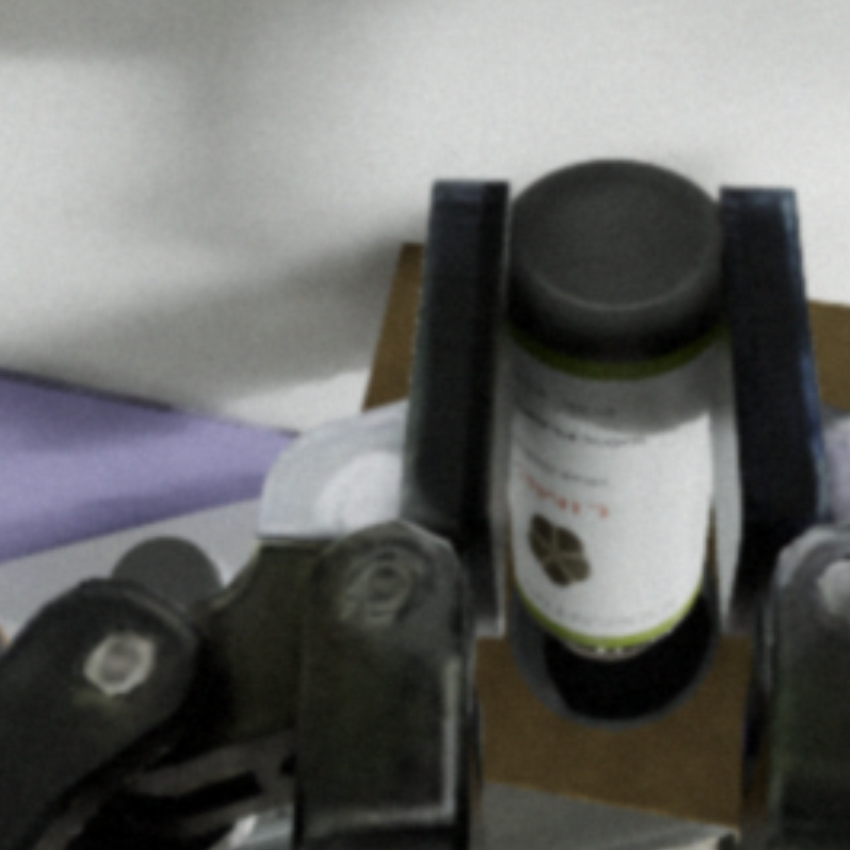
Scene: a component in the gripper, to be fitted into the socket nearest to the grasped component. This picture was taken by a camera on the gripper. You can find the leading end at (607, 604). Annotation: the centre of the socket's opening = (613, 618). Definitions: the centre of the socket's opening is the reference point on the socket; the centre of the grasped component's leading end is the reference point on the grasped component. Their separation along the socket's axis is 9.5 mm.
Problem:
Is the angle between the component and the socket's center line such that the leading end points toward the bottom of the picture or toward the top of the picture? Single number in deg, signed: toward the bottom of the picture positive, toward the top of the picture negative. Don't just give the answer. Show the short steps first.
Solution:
Leading end at (607, 604)
50 mm back along its center line: (612, 367)
If it were straight, that would be at (560, 532)
The difference has a component of 172.1 px toward the top of the picture
At about 9.55 px/mm, that's 172.1 / 9.55 = 18.0 mm
Its rear end leans asin(18.0 / 50) = 21° that way, so its leading end points toward the bottom of the picture
=> 21

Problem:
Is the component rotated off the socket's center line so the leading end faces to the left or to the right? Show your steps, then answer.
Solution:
Leading end at (607, 604)
50 mm back along its center line: (612, 367)
If it were straight, that would be at (560, 532)
The difference has a component of 46.2 px to the right
At about 9.75 px/mm, that's 46.2 / 9.75 = 4.7 mm
Its rear end leans asin(4.7 / 50) = 5° that way, so its leading end points to the left
=> left

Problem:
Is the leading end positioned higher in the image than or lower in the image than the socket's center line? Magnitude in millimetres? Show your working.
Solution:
Leading end at (607, 604), socket at (613, 618)
Gap along the axis ≈ 9.5 mm
Pushed straight in, it lands at (614, 614)
Its miss has a component of 4.6 px toward the top of the picture
Scale that way ≈ 7.39 px/mm
Offset = 4.6 / 7.39 = 0.6 mm
=> higher, 0.6 mm
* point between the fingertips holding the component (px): (613, 247)
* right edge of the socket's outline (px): (712, 617)
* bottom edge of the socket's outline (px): (613, 720)
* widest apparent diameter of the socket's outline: 200 px
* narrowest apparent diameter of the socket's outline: 194 px
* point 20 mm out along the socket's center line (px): (599, 597)
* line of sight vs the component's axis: 29°
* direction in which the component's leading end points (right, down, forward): [-0.02, 0.65, 0.76]
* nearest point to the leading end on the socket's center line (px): (607, 609)
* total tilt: 22°
